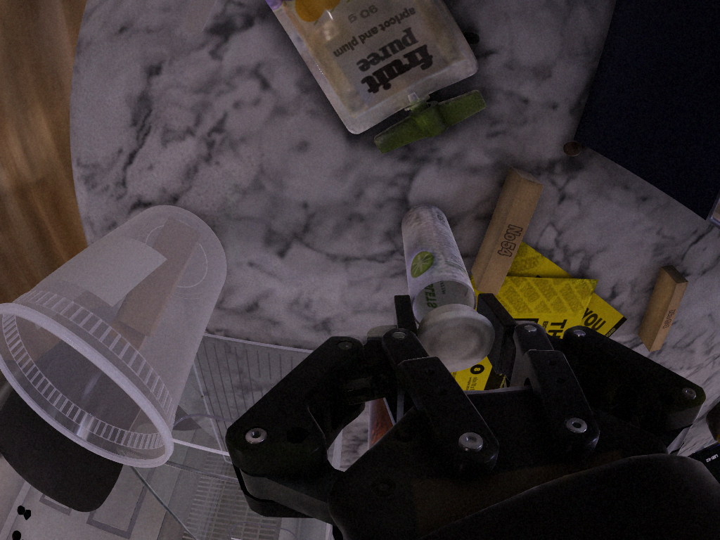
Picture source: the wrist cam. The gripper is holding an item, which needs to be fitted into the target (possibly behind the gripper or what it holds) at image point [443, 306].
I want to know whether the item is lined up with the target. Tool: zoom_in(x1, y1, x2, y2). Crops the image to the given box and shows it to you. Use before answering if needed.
zoom_in(370, 230, 500, 360)
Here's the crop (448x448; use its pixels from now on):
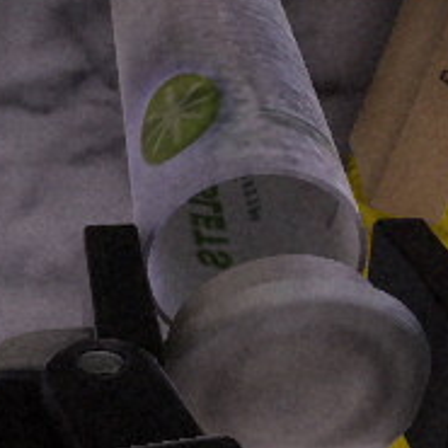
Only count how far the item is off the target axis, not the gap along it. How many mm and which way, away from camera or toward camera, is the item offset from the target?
3 mm away from the camera.
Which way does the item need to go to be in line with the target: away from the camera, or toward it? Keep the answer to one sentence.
It needs to go toward the camera.
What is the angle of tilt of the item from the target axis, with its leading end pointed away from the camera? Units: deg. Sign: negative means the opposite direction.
-4
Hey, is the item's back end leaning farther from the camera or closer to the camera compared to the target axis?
Farther
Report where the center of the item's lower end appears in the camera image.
[275, 337]
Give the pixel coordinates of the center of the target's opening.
[254, 263]
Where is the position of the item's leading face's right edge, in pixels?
[382, 311]
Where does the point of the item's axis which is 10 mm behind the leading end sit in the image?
[289, 397]
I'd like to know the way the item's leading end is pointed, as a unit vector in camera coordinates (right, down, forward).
[0.01, -0.59, 0.81]
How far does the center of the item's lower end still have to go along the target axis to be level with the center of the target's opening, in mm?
11 mm
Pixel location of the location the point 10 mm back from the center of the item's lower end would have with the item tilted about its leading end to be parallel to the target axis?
[287, 393]
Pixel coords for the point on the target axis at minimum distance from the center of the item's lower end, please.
[266, 319]
